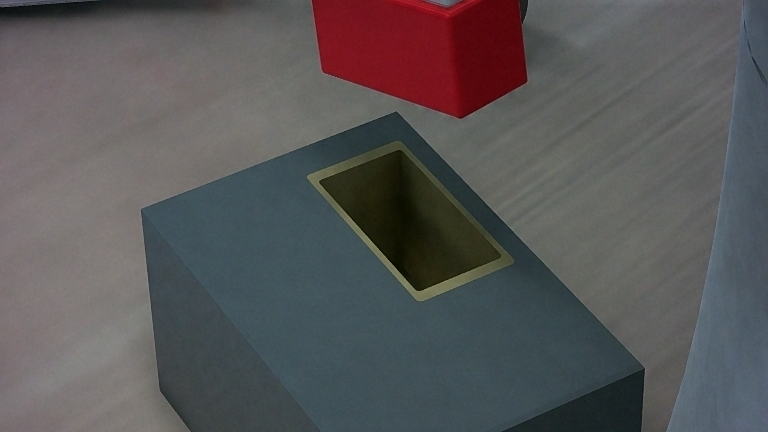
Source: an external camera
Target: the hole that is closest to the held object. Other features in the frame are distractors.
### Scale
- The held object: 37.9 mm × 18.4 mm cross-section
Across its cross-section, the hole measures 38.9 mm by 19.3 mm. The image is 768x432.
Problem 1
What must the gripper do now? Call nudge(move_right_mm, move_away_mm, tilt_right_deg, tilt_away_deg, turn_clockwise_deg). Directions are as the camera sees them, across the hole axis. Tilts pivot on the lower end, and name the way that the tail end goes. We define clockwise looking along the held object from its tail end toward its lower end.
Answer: nudge(-3.3, 1.2, 6, -13, 14)
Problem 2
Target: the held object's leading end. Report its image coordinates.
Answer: (423, 78)
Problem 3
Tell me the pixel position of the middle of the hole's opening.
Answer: (408, 218)
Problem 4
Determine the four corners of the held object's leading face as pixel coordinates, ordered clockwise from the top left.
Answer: (320, 73), (388, 38), (530, 83), (460, 121)
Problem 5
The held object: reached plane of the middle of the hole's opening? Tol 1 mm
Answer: no
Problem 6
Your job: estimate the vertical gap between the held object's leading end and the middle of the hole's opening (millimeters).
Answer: 36 mm
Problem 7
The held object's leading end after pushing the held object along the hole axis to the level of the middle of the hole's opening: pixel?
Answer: (425, 221)
